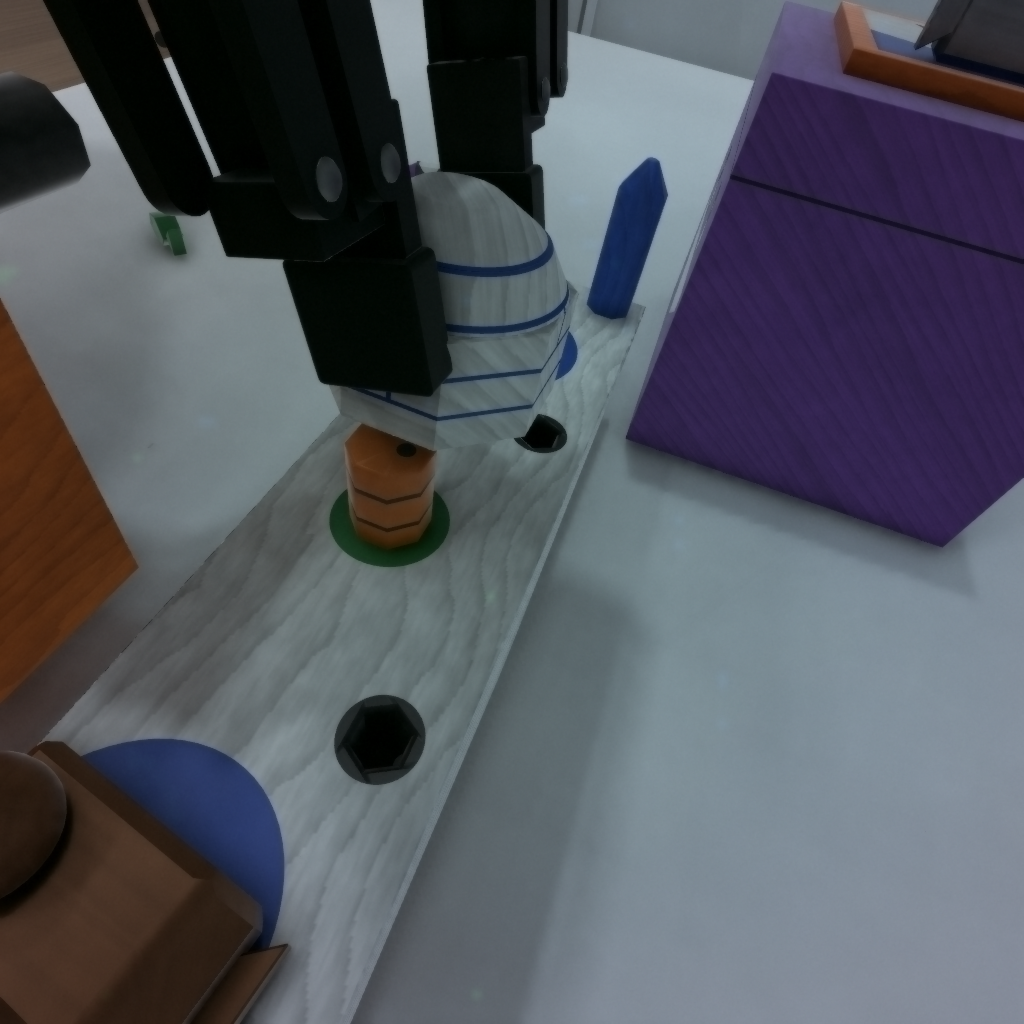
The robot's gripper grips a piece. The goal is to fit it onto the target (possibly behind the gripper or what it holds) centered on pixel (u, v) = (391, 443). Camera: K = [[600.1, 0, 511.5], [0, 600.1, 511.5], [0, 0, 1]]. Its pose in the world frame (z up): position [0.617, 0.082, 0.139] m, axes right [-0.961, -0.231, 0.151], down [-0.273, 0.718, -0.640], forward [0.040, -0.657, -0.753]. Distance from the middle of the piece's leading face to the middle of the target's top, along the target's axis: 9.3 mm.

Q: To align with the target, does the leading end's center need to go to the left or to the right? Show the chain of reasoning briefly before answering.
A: Leading end at (438, 375), target at (391, 443)
Gap along the axis ≈ 9.3 mm
Pushed straight on, it lands at (435, 415)
Its miss has a component of 43.2 px to the right
Scale that way ≈ 5.57 px/mm
Offset = 43.2 / 5.57 = 7.8 mm
Final answer: left

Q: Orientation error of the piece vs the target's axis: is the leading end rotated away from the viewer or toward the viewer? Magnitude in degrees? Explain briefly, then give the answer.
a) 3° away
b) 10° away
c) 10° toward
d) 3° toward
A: If it were straight, the piece would be seen about 53° from end-on
It's seen about 56° from end-on
Its upper end leans 56 - 53 = 3° away from the viewer, so its leading end points toward the viewer
Final answer: d

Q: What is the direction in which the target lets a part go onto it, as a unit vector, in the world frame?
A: [0.00, 0.00, -1.00]

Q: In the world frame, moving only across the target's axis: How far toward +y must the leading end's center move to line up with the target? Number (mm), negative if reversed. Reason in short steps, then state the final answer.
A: Move to the right ≈ -7.8 mm, along [-0.95, -0.31, 0.00]
Move away from the viewer ≈ -8.2 mm, along [0.31, -0.95, 0.00]
y: -7.8 × -0.31 + -8.2 × -0.95 = 10.2 mm
Final answer: 10.2

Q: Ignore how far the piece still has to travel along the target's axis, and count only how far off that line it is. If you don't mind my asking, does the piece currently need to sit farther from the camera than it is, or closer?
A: closer

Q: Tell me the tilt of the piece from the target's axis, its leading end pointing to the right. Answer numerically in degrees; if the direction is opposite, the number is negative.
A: -2

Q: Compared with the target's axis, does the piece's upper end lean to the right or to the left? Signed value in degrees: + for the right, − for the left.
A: 2

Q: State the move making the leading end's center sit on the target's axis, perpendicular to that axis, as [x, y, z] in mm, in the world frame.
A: [4.8, 10.2, 0.0]

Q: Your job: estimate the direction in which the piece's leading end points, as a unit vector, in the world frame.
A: [0.02, 0.07, -1.00]

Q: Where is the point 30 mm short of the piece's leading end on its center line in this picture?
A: (458, 195)

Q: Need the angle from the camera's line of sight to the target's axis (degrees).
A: 46°

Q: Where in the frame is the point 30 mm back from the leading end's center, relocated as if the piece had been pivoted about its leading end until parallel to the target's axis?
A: (451, 199)

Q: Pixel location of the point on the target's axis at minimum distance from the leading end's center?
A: (391, 402)
